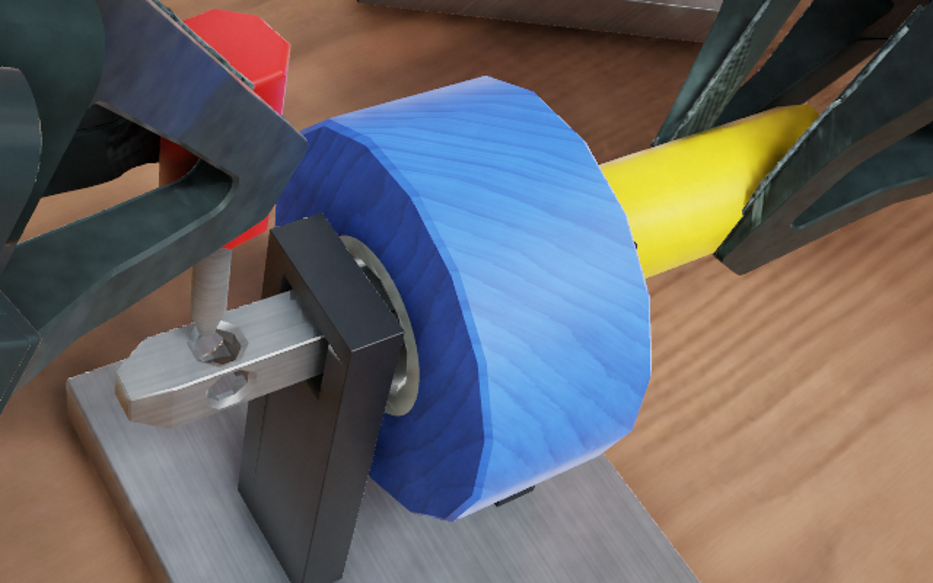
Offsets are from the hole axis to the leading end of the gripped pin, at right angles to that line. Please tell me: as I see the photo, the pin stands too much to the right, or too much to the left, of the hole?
Too much to the left

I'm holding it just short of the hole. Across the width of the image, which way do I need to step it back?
To the right.

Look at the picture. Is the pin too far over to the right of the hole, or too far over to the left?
left

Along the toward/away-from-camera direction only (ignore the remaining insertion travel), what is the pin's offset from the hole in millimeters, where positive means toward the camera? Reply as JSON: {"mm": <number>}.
{"mm": 1.7}

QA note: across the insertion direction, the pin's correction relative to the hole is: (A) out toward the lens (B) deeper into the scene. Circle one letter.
B

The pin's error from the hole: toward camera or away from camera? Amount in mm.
Toward camera, 1.7 mm.
